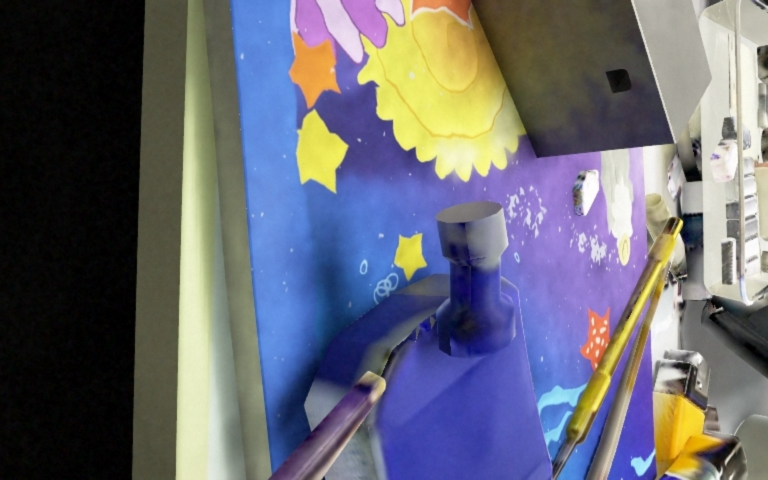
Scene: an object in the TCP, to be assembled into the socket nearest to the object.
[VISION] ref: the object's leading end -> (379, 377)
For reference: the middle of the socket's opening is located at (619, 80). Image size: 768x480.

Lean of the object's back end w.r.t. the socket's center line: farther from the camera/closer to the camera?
Farther
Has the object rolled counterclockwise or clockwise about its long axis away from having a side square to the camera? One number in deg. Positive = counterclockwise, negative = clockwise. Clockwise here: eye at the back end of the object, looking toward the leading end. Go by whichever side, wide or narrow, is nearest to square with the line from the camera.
35
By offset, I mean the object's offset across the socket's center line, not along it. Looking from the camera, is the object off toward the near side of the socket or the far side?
Far side
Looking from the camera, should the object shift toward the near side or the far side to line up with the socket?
Near side
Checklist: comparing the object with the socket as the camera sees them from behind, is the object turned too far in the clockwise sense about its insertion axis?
Yes
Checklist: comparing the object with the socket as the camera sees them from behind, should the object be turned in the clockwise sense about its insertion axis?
No
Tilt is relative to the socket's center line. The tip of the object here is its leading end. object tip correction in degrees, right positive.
-2
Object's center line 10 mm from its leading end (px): (339, 428)
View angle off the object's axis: 69°
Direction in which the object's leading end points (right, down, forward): [0.59, -0.64, 0.50]
